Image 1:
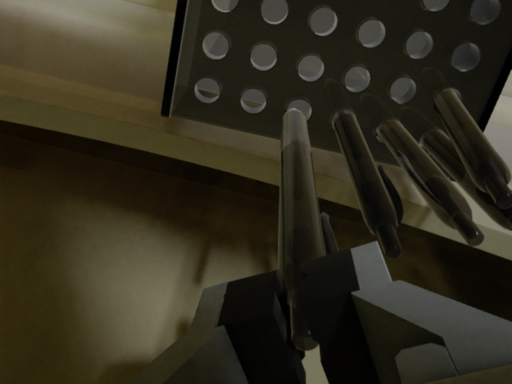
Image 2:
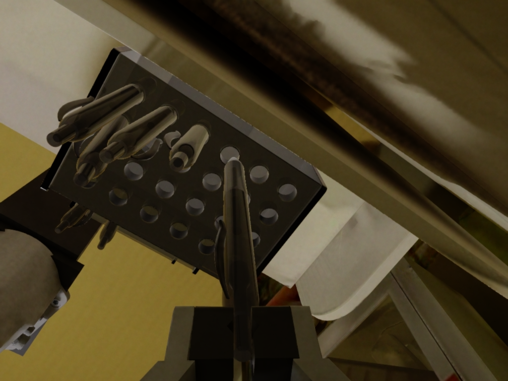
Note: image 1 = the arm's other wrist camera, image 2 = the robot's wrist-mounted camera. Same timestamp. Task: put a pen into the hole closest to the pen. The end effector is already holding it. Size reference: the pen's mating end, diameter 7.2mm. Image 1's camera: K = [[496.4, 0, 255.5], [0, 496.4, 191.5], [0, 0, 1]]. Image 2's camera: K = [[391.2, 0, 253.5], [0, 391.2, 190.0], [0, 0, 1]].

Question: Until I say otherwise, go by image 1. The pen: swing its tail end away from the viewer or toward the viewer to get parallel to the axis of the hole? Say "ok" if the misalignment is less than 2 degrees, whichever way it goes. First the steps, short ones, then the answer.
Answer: If it were straight, the pen would be seen about 17° from end-on
It's seen about 16° from end-on
Its tail end leans 17 - 16 = 1° toward the viewer, so its leading end points away from the viewer
Answer: ok
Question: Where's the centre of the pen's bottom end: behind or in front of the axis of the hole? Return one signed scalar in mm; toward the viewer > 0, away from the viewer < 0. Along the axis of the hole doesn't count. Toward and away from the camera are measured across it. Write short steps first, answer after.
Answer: Image 1: leading end at (293, 111), hole at (299, 111)
Image 2: leading end at (233, 159), hole at (229, 156)
Let g be the gap along the axis, d the offset away from image 1's camera, and s the offset to the right in image 1
s ≈ -2.4 mm
In image 1 it looks -0.6 mm out along the axis: 0.3 g + 0.95 d + 0.02 s = -0.6
In image 2 it looks 1.9 mm out along the axis: 0.29 g - 0.95 d - 0.11 s = 1.9
Solving: g = 1.8 mm, d = -1.2 mm
Answer: 1.2
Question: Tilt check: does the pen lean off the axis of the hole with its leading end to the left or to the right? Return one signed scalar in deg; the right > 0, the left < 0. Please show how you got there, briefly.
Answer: Leading end at (293, 111)
50 mm back along its center line: (295, 152)
If it were straight, that would be at (299, 154)
The difference has a component of 3.5 px to the left
At about 2.93 px/mm, that's 3.5 / 2.93 = 1.2 mm
Its tail end leans asin(1.2 / 50) = 1° that way, so its leading end points to the right
Answer: 1
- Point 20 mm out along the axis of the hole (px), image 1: (301, 126)
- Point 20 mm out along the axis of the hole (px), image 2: (229, 167)
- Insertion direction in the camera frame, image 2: [-0.04, -0.37, 0.93]
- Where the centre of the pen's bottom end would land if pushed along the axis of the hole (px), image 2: (233, 158)
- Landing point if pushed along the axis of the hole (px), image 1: (293, 110)
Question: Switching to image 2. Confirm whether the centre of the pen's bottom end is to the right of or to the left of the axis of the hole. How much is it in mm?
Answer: 2.2 mm right
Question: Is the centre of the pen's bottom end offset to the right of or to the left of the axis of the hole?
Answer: Right
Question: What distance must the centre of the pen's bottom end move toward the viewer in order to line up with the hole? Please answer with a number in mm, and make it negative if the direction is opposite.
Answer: 1.5
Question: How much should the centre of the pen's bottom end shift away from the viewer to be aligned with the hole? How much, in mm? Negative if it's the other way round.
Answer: -1.5
